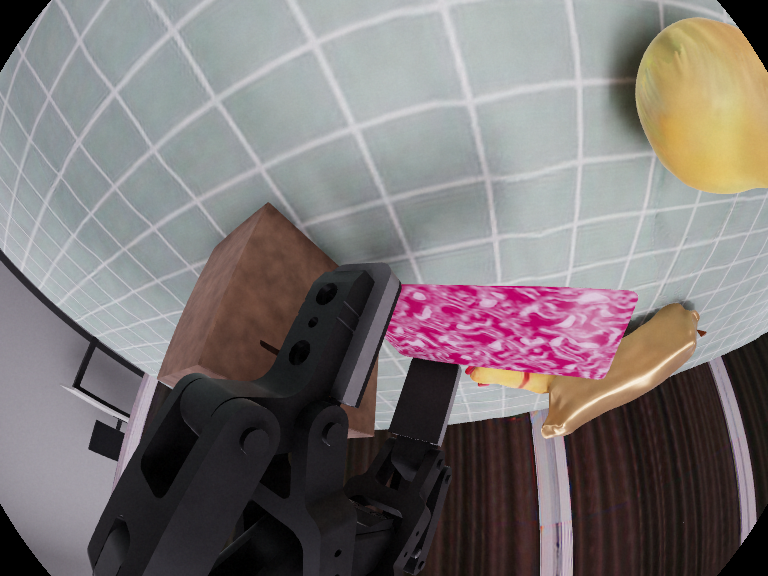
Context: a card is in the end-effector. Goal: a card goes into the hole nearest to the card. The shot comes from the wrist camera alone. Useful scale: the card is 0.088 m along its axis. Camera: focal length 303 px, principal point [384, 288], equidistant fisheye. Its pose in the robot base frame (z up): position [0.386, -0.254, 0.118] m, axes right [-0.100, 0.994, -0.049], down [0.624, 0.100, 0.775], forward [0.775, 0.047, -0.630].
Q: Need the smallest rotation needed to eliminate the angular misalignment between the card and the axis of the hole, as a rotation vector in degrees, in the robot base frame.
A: [-15, -12, 9]

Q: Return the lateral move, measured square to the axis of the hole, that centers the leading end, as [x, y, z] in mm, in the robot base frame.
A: [4.8, 3.9, 10.7]

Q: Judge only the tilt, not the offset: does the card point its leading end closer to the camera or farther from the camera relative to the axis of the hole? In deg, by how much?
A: 4° farther

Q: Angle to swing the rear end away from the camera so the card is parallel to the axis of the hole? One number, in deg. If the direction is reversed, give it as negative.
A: 4

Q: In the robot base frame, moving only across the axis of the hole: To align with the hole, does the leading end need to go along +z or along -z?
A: +z

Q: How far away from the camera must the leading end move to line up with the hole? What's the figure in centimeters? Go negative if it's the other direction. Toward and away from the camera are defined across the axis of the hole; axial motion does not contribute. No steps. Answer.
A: -0.10

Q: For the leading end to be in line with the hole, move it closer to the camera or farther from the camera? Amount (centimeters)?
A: 0.10 cm closer

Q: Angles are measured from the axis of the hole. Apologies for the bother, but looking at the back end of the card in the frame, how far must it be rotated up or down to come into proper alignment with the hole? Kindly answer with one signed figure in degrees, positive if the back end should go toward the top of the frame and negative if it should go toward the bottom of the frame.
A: +20°
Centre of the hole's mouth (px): [314, 372]
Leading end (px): [371, 326]
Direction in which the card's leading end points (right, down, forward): [-0.84, -0.03, 0.54]
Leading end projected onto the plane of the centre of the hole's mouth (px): [308, 345]
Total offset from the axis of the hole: 1.24 cm
